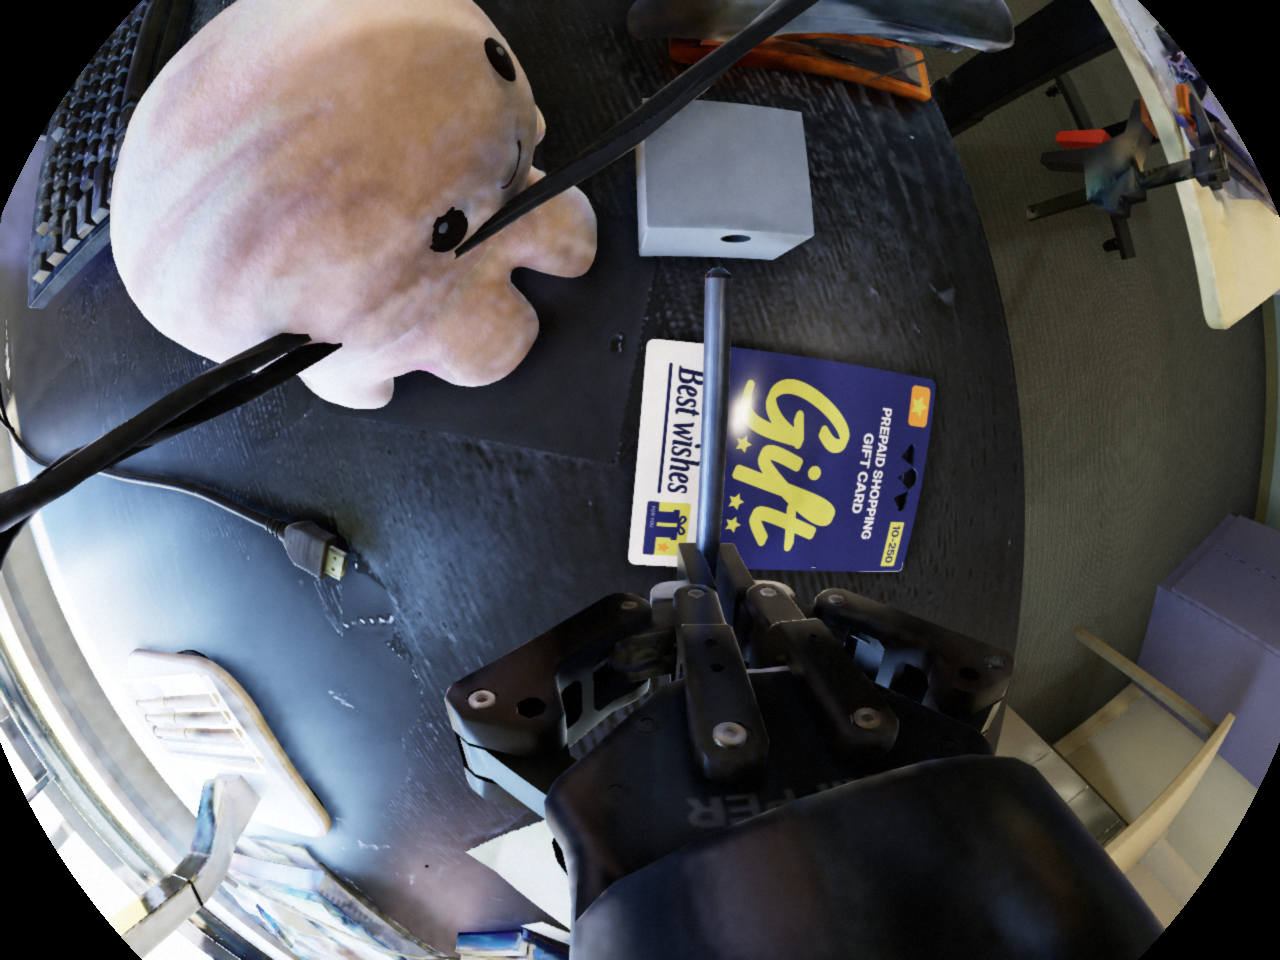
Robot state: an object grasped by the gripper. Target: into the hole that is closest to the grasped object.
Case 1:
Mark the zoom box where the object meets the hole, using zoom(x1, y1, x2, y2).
zoom(600, 140, 820, 360)
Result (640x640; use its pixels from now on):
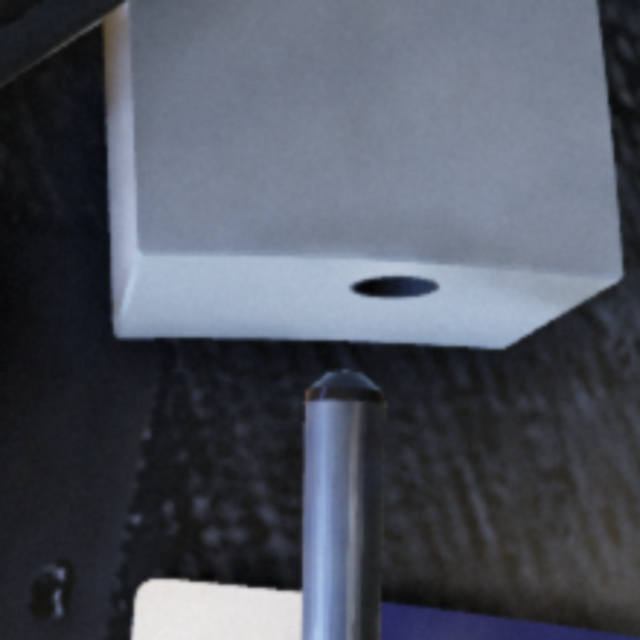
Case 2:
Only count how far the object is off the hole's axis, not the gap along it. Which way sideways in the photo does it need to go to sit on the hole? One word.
right
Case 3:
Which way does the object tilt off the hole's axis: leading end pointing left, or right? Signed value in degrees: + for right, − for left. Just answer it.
3
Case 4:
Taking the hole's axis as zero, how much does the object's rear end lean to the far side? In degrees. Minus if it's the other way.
4
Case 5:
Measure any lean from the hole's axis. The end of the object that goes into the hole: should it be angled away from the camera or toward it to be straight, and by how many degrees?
Away from the camera, 4°
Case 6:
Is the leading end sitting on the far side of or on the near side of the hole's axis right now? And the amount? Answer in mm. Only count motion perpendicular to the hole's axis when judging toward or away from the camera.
15.3 mm to the near side
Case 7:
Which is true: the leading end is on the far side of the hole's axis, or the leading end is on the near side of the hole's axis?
Near side
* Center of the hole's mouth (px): (394, 287)
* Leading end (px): (345, 370)
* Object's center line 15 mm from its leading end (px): (343, 509)
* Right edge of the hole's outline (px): (434, 287)
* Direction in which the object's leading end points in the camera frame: [0.00, -0.95, -0.31]
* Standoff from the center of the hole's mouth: 13.2 mm
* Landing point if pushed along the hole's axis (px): (340, 252)
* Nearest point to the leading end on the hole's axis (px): (399, 395)
